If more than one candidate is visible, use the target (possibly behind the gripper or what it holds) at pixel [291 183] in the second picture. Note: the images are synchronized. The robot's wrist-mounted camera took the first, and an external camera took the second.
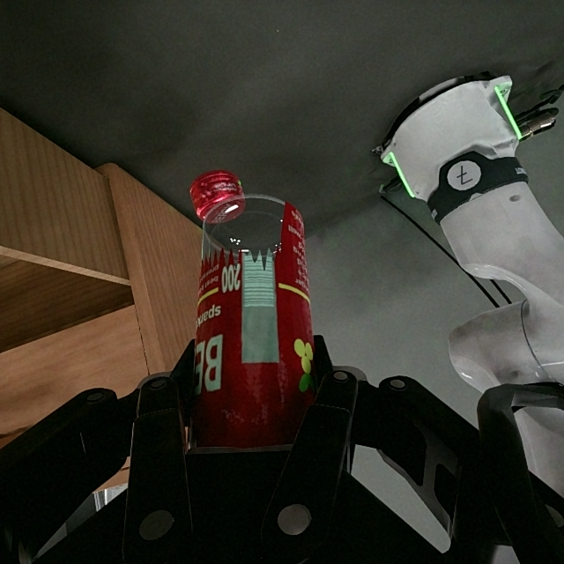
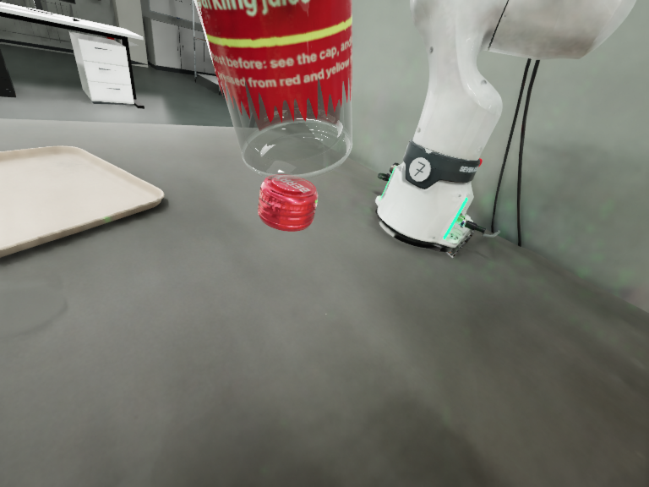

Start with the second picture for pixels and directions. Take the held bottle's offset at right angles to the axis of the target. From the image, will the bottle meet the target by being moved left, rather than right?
Yes
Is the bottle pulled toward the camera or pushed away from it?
pushed
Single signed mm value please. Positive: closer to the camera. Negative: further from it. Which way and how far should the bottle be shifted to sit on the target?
14.3
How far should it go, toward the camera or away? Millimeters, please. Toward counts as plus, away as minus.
+14.3 mm
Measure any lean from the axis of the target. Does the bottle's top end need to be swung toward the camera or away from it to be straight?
The top end needs to be swung away from the camera.
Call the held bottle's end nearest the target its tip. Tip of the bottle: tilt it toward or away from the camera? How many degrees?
Toward, 14.8°
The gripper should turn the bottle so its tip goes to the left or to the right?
So the tip goes to the left.
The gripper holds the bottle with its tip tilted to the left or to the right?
The tip is tilted to the right.
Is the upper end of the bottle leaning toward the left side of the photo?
Yes
